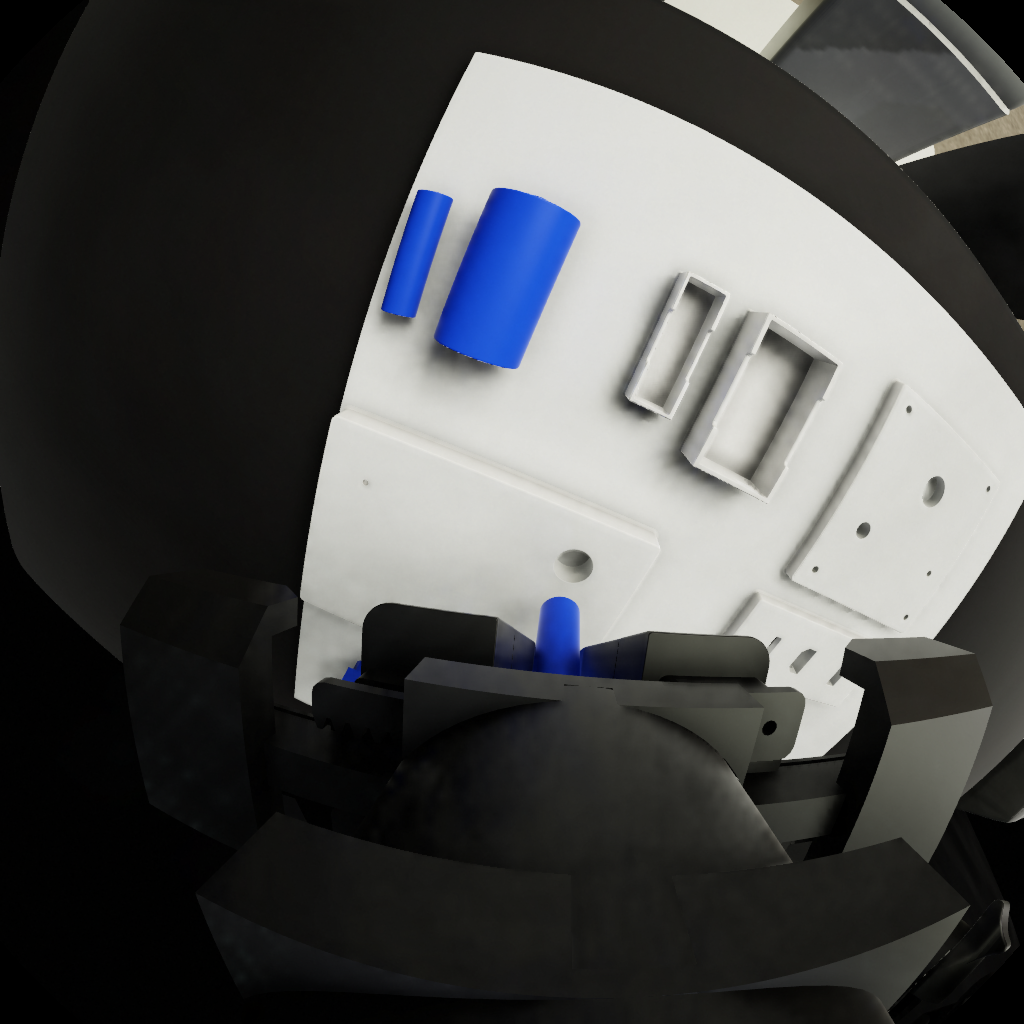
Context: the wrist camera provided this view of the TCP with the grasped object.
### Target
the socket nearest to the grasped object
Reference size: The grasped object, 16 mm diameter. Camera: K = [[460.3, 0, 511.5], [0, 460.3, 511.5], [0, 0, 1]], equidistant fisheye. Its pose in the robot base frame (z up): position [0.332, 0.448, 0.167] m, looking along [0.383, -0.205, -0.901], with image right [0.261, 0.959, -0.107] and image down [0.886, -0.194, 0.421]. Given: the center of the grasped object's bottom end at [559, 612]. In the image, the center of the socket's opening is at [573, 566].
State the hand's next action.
Tilt the grasped object's rear end 2° further from the camera, pivoting on its leading end. Move the grasped object 5.4 mm to the right and 8.2 mm nearer to the camera. Then slide it straight in.
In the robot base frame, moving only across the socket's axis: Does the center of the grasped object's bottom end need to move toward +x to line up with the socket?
no
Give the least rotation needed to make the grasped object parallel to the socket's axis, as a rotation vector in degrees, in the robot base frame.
[0, 3, 0]
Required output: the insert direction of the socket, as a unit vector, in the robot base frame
[0.00, 0.00, -1.00]
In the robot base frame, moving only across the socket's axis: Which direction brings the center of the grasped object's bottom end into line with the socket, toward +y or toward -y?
+y
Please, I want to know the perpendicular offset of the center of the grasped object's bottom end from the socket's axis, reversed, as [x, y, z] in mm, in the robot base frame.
[-6.9, 7.0, 0.0]
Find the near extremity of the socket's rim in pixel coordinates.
[573, 549]
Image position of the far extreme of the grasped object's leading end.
[559, 628]
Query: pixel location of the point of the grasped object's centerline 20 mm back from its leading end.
[557, 643]
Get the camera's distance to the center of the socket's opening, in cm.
19.9 cm
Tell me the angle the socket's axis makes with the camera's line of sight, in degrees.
32
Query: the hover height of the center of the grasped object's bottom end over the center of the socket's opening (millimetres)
21.8
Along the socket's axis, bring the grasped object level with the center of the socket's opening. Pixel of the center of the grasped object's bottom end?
[560, 582]
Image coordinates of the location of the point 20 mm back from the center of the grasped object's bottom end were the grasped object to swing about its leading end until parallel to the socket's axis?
[558, 645]
